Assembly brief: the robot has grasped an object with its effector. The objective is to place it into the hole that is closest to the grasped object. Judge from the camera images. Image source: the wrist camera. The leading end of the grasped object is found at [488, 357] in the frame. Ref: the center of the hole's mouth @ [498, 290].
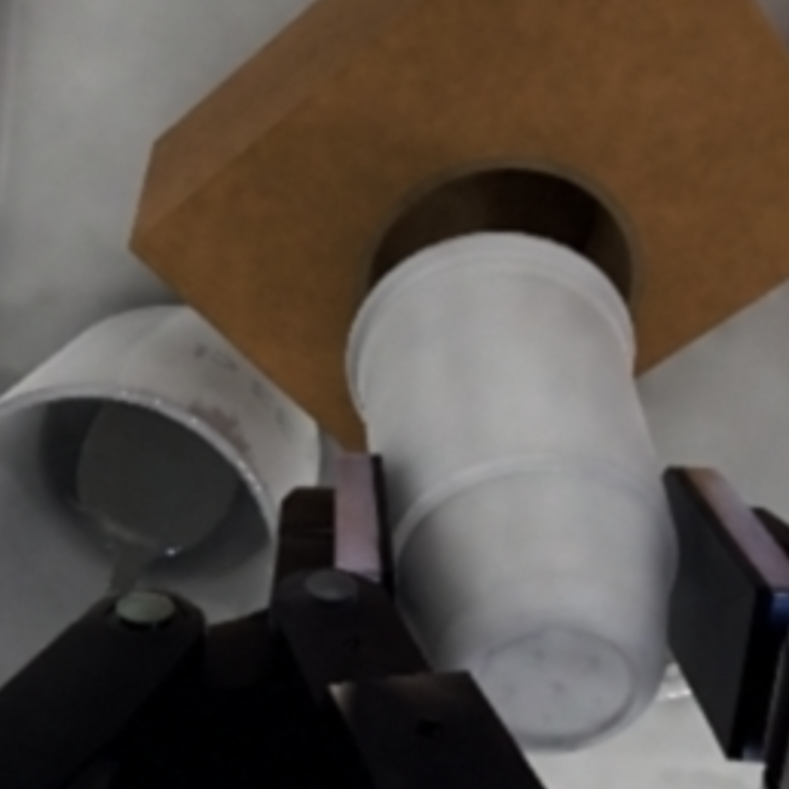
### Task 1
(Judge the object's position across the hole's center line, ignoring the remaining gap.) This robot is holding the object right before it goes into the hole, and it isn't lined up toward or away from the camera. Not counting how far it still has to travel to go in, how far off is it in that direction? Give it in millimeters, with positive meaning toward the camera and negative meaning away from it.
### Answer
+5 mm

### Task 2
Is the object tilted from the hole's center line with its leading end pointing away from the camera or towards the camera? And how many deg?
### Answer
1° away
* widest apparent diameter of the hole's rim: 268 px
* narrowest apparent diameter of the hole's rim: 226 px
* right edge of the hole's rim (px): [630, 255]
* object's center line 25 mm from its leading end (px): [505, 447]
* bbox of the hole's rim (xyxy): [367, 168, 631, 398]
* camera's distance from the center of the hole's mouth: 23.0 cm
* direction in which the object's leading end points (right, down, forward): [0.02, -0.54, 0.84]
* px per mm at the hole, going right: 5.4
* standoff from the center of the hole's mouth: 28 mm
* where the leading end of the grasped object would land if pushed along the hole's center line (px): [467, 273]
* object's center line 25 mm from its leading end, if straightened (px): [510, 449]
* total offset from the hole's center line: 7 mm
